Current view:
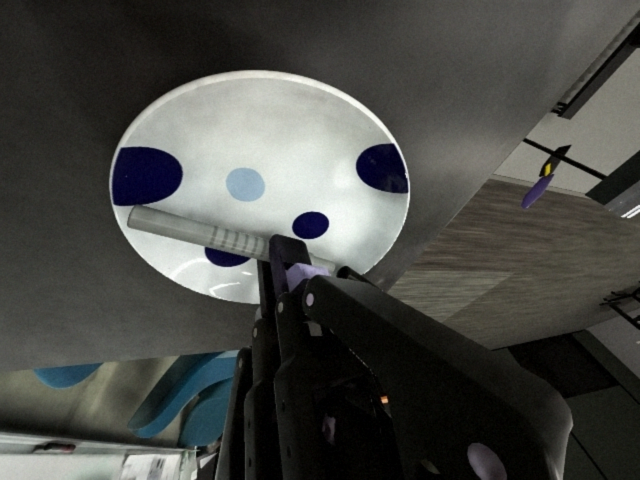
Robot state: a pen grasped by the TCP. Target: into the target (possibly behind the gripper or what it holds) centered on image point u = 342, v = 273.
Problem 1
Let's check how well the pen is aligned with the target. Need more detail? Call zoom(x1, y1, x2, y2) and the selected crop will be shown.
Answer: zoom(280, 220, 380, 320)
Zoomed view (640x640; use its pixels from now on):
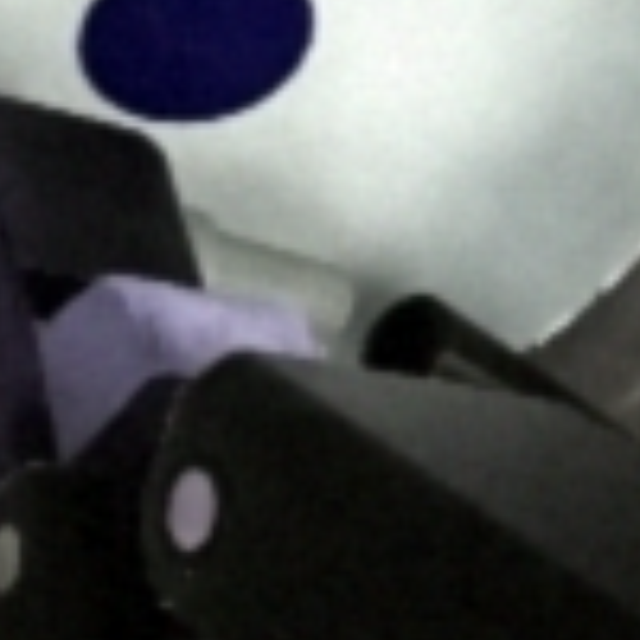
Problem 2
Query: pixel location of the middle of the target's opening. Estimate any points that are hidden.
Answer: (401, 343)
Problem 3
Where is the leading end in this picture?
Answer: (326, 302)
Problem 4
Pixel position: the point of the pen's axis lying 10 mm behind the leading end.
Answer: (250, 282)
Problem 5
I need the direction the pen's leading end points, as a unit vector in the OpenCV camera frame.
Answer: [0.79, 0.27, 0.55]
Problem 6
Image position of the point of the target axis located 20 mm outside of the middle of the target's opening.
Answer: (265, 252)
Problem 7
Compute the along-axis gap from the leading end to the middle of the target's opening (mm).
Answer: 7 mm
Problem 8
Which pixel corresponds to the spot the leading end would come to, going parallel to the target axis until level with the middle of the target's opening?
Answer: (368, 331)
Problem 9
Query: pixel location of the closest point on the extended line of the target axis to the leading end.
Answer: (357, 314)
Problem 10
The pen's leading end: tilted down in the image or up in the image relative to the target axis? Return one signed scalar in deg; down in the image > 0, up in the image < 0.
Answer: -15
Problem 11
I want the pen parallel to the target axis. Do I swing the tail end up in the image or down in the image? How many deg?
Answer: up, 15°
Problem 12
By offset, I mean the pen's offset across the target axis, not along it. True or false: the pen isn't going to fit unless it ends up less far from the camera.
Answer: True
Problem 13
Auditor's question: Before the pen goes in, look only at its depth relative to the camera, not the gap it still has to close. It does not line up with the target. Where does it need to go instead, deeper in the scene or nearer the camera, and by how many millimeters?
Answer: Nearer the camera, 6 mm
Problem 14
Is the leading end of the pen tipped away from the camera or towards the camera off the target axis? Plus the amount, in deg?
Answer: away, 5°
